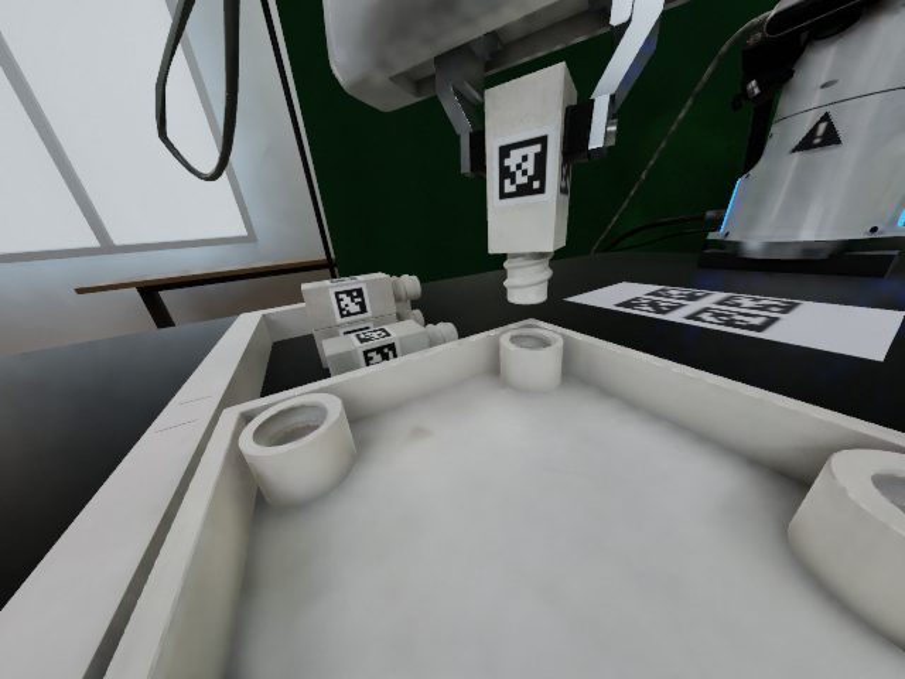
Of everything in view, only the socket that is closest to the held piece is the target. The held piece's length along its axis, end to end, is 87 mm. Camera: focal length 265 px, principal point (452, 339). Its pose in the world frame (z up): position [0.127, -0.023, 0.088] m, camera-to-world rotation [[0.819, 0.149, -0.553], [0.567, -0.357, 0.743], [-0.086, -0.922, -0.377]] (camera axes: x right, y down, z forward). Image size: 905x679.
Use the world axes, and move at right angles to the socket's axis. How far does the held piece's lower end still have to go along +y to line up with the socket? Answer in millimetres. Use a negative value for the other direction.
-7.6
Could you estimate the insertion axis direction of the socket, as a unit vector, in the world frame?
[0.00, 0.00, -1.00]
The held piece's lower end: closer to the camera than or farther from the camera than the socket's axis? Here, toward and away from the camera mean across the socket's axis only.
Farther
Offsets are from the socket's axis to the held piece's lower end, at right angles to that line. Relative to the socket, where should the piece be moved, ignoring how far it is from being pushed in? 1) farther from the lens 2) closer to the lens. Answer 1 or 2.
2
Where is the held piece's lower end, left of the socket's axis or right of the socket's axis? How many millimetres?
Left, 3.1 mm
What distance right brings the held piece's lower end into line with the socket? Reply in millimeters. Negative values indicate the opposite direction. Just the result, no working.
+3.1
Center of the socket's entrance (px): (531, 339)
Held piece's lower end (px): (526, 300)
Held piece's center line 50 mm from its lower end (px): (529, 194)
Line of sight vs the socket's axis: 67 deg
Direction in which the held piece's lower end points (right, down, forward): [0.08, 0.92, 0.38]
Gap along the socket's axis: 18.9 mm
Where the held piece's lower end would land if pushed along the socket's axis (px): (526, 333)
